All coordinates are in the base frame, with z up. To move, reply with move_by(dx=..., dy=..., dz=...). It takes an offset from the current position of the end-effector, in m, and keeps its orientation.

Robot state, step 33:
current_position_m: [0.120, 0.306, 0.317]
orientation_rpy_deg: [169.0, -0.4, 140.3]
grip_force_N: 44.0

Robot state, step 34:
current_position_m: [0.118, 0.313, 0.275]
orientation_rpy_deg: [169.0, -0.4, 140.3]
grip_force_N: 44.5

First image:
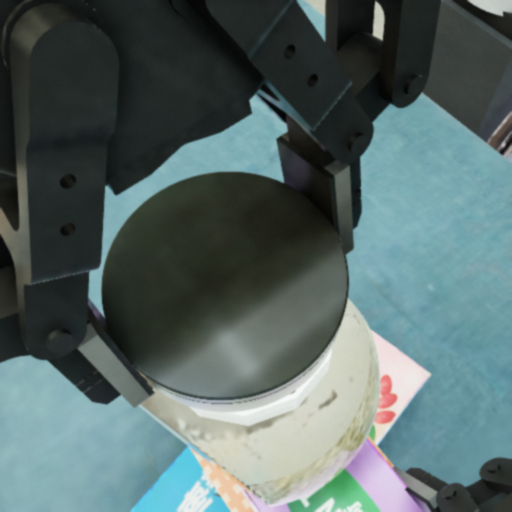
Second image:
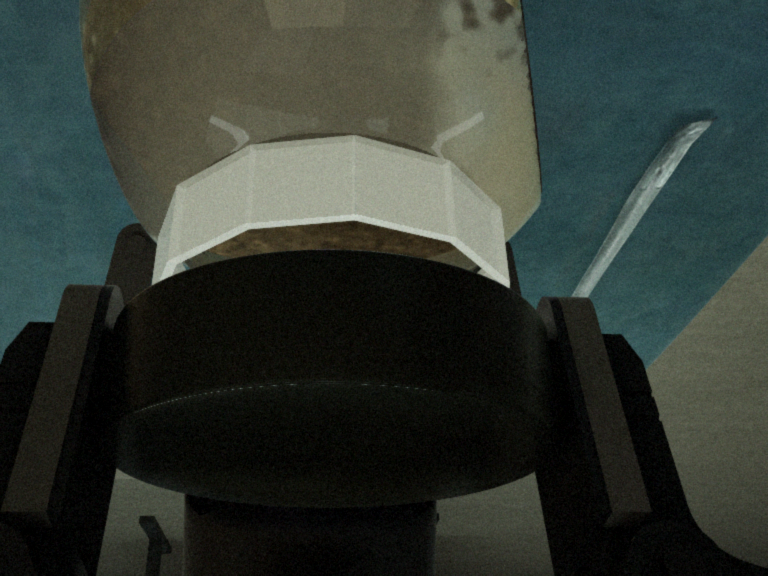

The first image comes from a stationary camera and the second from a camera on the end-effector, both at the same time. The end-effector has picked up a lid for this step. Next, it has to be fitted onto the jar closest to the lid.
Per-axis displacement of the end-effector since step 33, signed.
[-0.002, 0.007, -0.042]

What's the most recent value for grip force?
44.5 N
